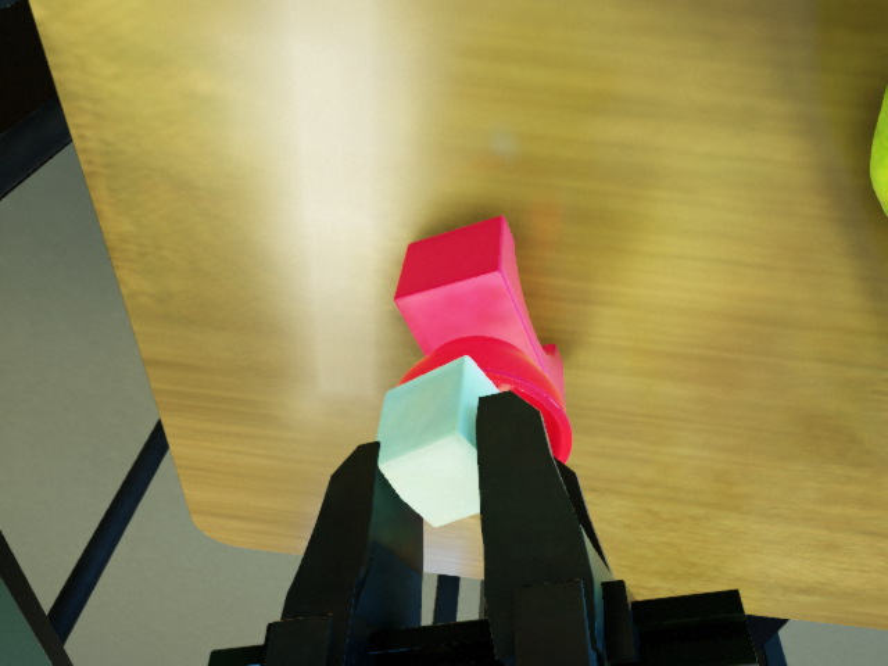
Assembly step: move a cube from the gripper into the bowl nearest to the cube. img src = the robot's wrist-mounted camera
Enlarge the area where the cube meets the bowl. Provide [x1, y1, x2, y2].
[230, 120, 680, 570]
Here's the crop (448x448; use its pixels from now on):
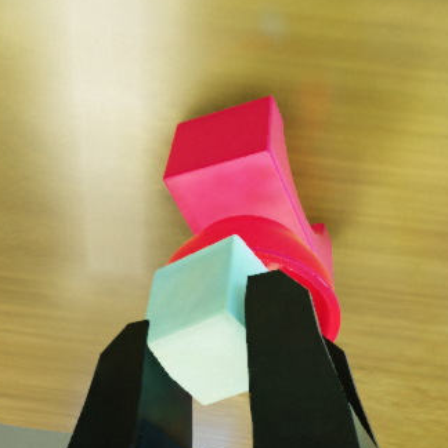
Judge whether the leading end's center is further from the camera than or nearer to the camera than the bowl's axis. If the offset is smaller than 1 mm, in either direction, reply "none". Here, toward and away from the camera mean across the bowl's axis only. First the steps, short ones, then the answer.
Leading end at (223, 282), bowl at (243, 320)
Gap along the axis ≈ 0.8 mm
Pushed straight in, it lands at (223, 280)
Its miss has a component of 37.6 px nearer to the camera
Scale that way ≈ 2.79 px/mm
Offset = 37.6 / 2.79 = 13.5 mm
=> Nearer
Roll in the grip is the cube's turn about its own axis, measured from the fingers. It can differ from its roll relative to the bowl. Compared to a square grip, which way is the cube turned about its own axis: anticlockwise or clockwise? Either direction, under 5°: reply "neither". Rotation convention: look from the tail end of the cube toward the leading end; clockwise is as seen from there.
Anticlockwise
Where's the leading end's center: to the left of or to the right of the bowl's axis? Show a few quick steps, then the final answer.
Leading end at (223, 282), bowl at (243, 320)
Gap along the axis ≈ 0.8 mm
Pushed straight in, it lands at (223, 280)
Its miss has a component of 23.6 px to the left
Scale that way ≈ 4.17 px/mm
Offset = 23.6 / 4.17 = 5.7 mm
=> Left
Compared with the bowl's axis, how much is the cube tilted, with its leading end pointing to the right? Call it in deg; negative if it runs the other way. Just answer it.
-1
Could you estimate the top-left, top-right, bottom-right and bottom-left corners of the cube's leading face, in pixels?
(153, 268), (236, 230), (292, 296), (212, 327)
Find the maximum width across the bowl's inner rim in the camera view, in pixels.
172
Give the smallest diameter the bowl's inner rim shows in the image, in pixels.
112
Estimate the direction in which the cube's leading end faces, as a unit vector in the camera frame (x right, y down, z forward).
[0.09, -0.64, 0.76]
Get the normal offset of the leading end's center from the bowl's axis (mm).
14.6
